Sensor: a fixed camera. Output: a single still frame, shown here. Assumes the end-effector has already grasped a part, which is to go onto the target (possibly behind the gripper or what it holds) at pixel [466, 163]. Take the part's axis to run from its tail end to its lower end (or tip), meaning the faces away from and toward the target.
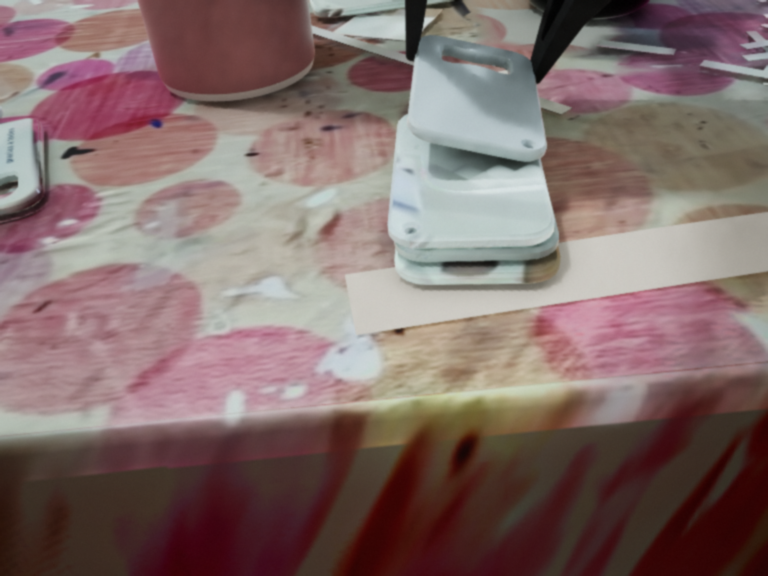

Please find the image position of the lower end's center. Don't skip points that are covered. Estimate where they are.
(474, 97)

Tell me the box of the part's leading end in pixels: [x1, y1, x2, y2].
[404, 41, 545, 168]

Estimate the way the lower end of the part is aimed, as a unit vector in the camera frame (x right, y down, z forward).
[-0.18, 0.72, 0.67]

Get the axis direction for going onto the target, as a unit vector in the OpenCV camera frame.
[0.07, 0.76, 0.64]

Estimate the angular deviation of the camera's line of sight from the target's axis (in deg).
60

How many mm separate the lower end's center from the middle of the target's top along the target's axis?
9 mm

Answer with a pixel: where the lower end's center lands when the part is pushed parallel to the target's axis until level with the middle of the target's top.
(473, 121)

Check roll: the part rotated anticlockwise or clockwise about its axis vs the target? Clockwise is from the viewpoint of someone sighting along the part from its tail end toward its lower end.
clockwise

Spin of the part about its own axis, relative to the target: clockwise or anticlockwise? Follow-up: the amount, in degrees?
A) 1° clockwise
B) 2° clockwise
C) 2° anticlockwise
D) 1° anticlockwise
B

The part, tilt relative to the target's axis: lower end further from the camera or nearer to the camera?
further

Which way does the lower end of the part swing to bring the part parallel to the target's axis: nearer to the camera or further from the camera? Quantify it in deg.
2° nearer

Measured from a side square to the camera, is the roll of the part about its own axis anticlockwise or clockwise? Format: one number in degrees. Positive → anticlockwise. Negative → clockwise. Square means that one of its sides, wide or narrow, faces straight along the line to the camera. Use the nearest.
8

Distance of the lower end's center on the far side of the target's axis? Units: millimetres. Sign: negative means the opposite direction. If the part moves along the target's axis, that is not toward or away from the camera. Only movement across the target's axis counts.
30

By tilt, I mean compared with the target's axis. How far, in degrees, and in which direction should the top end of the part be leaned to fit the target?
14° to the left

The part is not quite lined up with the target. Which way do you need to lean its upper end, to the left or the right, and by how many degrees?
To the left, 14°
